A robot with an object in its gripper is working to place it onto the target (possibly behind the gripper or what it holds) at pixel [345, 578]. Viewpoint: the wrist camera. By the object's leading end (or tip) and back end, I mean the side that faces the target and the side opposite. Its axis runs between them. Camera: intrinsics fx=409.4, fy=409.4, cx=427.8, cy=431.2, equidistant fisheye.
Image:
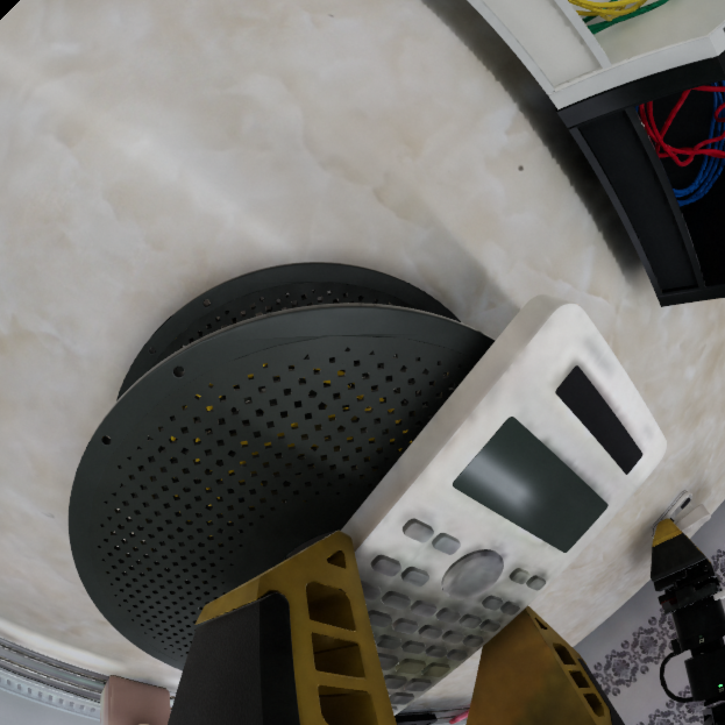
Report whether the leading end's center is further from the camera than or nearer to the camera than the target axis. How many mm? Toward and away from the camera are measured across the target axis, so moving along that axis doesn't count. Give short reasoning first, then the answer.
Leading end at (440, 565), target at (345, 578)
Gap along the axis ≈ 20.1 mm
Pushed straight on, it lands at (417, 523)
Its miss has a component of 25.0 px nearer to the camera
Scale that way ≈ 1.69 px/mm
Offset = 25.0 / 1.69 = 14.8 mm
Final answer: nearer, 14.8 mm

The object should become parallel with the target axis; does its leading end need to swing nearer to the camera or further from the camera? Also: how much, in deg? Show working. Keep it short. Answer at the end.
If it were straight, the object would be seen about 57° from end-on
It's seen about 51° from end-on
Its back end leans 57 - 51 = 6° nearer to the camera, so its leading end points further from the camera
Final answer: nearer, 6°

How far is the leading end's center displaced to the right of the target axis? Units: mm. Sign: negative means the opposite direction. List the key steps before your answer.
Leading end at (440, 565), target at (345, 578)
Gap along the axis ≈ 20.1 mm
Pushed straight on, it lands at (417, 523)
Its miss has a component of 88.3 px to the right
Scale that way ≈ 2.75 px/mm
Offset = 88.3 / 2.75 = 32.1 mm
Final answer: 32.1

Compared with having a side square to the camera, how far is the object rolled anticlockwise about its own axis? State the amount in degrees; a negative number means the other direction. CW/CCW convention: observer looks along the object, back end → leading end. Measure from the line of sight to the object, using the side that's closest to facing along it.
27

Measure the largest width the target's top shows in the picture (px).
510 px

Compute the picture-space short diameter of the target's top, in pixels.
371 px

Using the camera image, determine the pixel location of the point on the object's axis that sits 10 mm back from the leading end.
(452, 587)

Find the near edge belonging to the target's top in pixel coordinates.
(226, 328)

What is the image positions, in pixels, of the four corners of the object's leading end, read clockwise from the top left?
(541, 281), (649, 432), (383, 700), (220, 670)

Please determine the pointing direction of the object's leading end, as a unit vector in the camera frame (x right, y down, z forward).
[-0.35, -0.44, 0.83]

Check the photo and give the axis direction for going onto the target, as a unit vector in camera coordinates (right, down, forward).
[-0.37, -0.53, 0.76]

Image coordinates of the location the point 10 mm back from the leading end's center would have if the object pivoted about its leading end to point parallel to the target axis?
(452, 589)

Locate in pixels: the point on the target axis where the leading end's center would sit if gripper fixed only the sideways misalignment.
(359, 622)
